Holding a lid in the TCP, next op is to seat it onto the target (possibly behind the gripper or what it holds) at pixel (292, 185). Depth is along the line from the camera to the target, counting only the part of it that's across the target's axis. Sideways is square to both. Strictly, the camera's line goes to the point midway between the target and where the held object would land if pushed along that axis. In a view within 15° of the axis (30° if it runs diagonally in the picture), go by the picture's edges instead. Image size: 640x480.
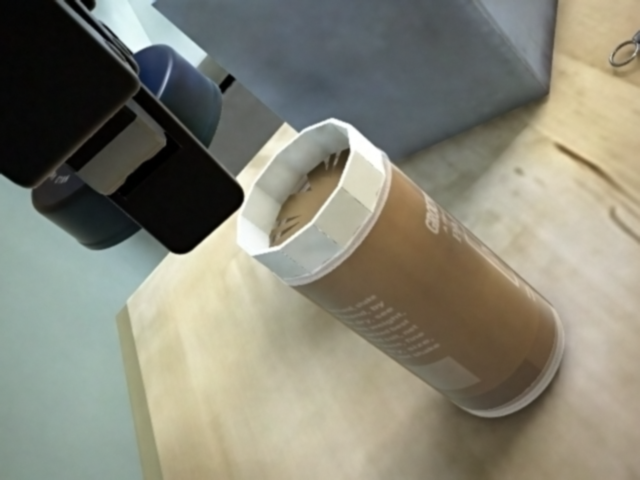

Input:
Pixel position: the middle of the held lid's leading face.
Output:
[148, 163]
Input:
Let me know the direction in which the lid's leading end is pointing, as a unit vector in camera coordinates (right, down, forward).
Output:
[0.64, 0.54, 0.54]
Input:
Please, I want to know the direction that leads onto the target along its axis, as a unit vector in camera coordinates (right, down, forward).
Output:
[0.68, 0.53, 0.50]
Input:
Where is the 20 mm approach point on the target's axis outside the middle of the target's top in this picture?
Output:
[239, 141]
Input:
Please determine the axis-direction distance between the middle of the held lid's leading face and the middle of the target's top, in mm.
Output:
36.4 mm
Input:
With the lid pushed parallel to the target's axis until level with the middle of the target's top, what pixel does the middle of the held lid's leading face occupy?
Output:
[253, 241]
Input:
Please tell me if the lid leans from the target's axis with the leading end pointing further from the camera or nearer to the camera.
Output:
further
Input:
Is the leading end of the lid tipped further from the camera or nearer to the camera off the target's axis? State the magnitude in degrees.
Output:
further, 3°
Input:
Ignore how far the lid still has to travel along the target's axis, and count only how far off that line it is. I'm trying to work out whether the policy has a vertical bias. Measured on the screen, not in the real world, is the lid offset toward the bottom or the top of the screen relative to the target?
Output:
Bottom
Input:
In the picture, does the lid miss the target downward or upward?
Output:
It misses downward in the picture.
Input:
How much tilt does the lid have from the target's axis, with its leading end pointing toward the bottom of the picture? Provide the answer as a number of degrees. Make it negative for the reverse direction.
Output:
2
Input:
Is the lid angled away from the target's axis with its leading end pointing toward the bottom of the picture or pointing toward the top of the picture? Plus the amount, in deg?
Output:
down, 2°
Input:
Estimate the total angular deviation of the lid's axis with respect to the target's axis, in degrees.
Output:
3°
